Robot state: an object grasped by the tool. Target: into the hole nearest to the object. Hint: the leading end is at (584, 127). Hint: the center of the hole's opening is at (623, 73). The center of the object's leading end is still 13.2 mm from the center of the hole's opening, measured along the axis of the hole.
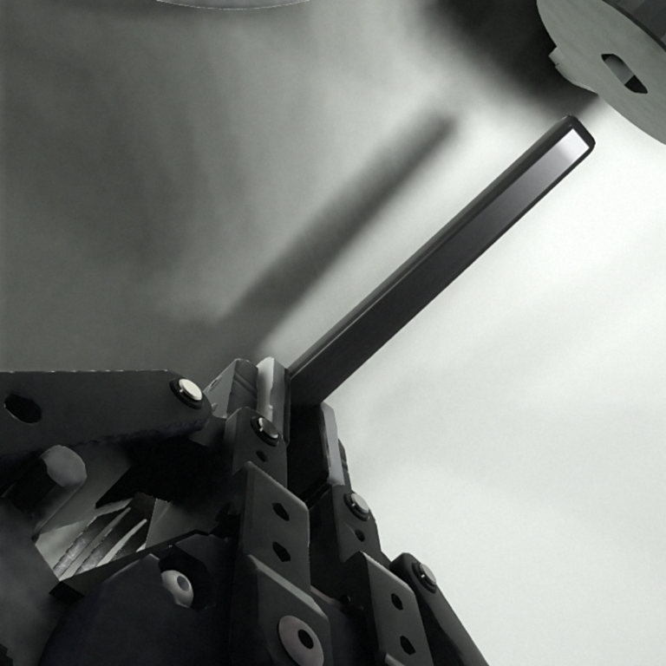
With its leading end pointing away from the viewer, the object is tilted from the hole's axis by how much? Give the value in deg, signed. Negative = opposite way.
-4
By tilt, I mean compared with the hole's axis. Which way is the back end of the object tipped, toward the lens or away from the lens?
Away from the lens
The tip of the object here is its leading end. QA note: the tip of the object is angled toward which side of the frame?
Right
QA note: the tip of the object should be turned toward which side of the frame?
Left
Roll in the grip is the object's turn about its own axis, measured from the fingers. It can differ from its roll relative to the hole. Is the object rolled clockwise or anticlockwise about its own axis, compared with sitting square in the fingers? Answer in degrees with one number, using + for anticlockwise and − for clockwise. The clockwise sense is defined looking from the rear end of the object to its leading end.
+3
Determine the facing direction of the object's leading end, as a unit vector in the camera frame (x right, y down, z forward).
[0.70, -0.65, -0.28]
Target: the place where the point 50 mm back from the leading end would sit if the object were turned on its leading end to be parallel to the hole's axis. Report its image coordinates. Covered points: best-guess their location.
(418, 295)
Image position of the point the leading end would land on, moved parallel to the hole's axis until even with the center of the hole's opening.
(632, 79)
